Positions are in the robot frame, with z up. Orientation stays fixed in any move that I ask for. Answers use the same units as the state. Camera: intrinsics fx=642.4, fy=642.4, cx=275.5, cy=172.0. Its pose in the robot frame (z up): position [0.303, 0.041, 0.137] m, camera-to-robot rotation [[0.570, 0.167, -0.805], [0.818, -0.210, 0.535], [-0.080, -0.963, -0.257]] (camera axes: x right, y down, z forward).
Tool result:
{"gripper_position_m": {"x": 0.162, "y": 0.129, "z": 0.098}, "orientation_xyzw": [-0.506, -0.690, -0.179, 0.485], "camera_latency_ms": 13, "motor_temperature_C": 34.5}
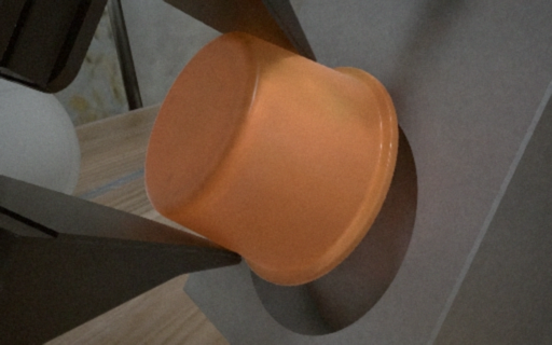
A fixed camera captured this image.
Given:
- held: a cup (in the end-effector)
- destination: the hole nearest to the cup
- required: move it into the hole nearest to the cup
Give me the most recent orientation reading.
[-0.506, -0.690, -0.179, 0.485]
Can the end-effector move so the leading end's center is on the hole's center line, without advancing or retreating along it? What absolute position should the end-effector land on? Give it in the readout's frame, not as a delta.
{"x": 0.166, "y": 0.125, "z": 0.090}
